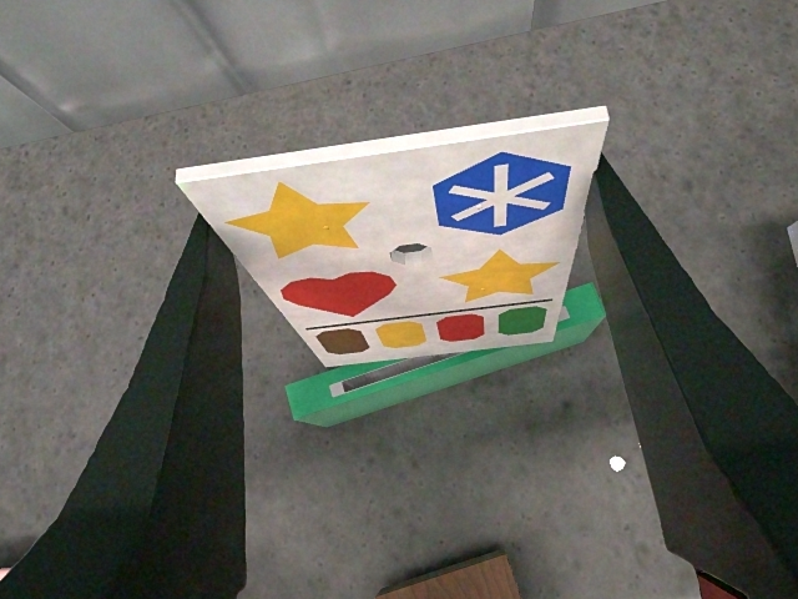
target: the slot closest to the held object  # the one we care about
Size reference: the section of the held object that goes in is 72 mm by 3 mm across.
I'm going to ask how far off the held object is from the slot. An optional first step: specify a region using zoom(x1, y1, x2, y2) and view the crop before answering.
zoom(250, 70, 650, 470)
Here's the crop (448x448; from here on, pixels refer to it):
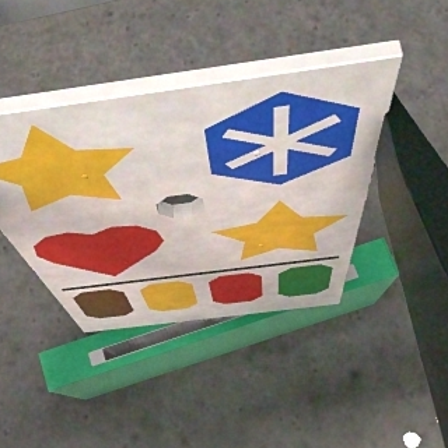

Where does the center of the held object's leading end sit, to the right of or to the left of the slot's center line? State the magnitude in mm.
Left, 3 mm

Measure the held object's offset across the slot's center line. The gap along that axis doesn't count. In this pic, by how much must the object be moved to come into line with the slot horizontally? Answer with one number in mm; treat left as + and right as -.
-3 mm

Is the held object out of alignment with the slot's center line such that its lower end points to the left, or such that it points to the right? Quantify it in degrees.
Right, 1°

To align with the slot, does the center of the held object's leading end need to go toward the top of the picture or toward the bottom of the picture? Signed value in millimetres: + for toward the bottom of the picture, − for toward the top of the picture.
-1

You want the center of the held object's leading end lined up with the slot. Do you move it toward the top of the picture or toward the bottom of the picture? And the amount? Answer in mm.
Up, 1 mm

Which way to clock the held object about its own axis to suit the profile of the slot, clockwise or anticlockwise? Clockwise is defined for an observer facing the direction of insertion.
Anticlockwise

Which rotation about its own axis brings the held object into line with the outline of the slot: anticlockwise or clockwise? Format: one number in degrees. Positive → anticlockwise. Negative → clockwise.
12

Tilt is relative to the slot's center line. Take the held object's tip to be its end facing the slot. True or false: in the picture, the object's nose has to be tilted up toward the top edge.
True
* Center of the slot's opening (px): (221, 315)
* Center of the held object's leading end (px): (209, 313)
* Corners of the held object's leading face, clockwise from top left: (84, 322), (336, 294), (338, 304), (85, 332)
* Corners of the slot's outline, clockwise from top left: (102, 348), (339, 269), (344, 281), (105, 361)
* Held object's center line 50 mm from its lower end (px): (189, 238)
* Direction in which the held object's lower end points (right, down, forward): [0.14, 0.40, 0.91]
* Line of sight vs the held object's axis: 19°

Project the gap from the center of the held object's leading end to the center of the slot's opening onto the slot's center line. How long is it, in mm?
Unclear when looking along the axis: roughly 4 to 26 mm. A side view would help.
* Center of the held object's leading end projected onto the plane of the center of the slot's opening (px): (210, 317)
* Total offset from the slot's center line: 3 mm
